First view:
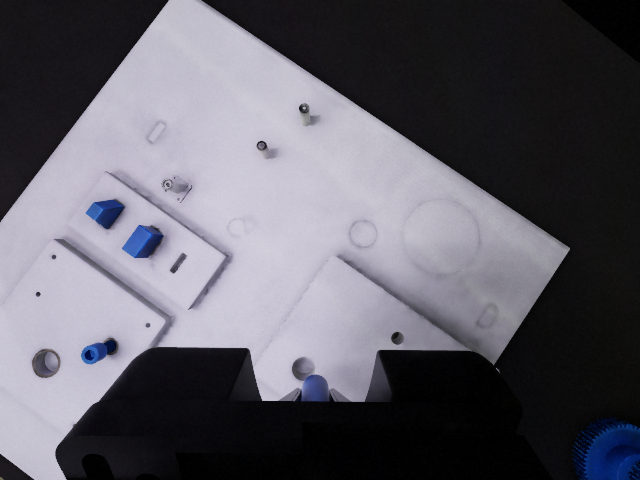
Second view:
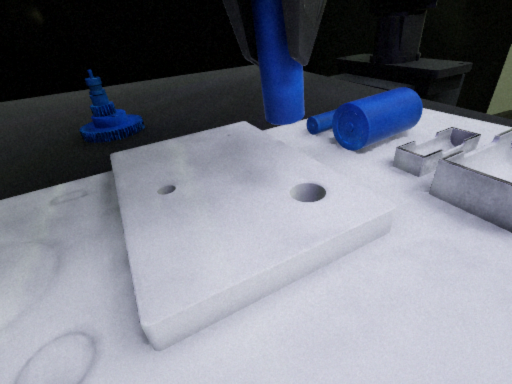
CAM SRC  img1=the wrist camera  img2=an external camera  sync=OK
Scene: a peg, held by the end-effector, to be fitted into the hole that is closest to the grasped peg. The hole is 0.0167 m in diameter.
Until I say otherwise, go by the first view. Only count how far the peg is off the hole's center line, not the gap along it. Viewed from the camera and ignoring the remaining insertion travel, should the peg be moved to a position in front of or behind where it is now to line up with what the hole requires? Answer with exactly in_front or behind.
behind

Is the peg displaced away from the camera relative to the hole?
No

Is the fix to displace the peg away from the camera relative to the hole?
Yes

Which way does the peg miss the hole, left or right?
right

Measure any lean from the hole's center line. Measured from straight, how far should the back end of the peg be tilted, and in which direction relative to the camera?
6°, away from the camera

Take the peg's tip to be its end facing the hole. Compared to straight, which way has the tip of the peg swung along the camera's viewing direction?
Away from the camera
